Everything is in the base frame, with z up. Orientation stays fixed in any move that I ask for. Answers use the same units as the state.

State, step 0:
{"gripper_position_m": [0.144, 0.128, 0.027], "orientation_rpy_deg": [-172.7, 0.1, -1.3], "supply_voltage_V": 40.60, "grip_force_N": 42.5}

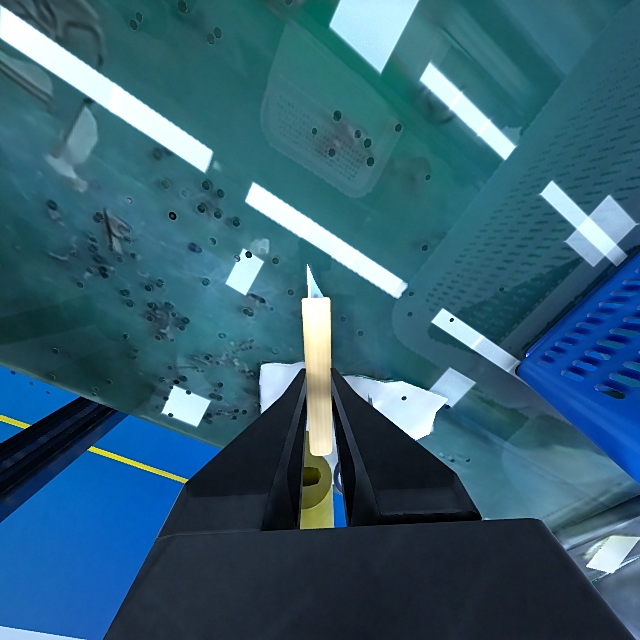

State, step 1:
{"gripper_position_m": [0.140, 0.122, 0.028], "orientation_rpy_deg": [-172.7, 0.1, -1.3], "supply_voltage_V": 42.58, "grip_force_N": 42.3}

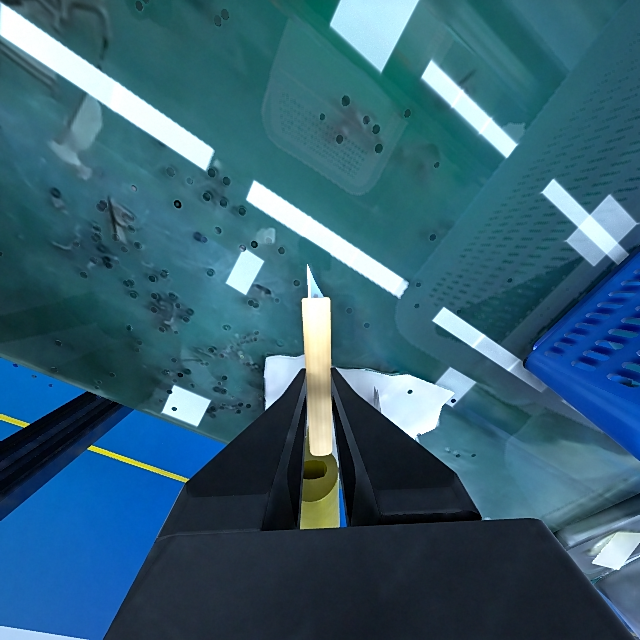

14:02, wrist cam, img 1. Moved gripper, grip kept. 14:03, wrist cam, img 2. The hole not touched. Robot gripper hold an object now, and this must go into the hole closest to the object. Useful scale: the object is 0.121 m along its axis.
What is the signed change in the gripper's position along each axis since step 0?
[-0.004, -0.006, 0.001]
